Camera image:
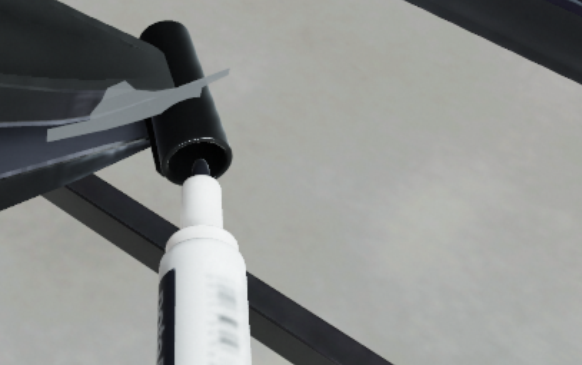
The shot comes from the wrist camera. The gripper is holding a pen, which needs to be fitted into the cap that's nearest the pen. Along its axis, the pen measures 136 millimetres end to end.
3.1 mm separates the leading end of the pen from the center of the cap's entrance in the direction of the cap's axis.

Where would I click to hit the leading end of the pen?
[200, 160]
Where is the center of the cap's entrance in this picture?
[197, 163]
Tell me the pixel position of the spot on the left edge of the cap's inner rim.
[168, 171]
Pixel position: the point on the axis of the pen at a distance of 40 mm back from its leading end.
[203, 328]
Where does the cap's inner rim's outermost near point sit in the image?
[192, 144]
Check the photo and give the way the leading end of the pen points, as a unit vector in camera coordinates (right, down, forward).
[0.02, -0.67, 0.74]
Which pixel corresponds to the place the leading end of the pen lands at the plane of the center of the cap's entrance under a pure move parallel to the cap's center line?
[197, 148]
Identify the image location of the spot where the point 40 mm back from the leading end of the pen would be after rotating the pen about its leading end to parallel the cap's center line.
[249, 338]
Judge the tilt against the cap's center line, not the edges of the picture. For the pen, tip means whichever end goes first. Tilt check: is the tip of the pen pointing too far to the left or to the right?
right
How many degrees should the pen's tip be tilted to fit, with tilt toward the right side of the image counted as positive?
-10°
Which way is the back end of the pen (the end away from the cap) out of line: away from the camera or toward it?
Toward it
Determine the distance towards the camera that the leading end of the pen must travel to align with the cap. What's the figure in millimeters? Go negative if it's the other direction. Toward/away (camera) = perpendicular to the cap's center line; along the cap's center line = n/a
-4.3
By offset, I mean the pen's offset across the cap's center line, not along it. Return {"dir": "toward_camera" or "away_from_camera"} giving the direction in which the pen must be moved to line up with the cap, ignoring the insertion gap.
{"dir": "away_from_camera"}
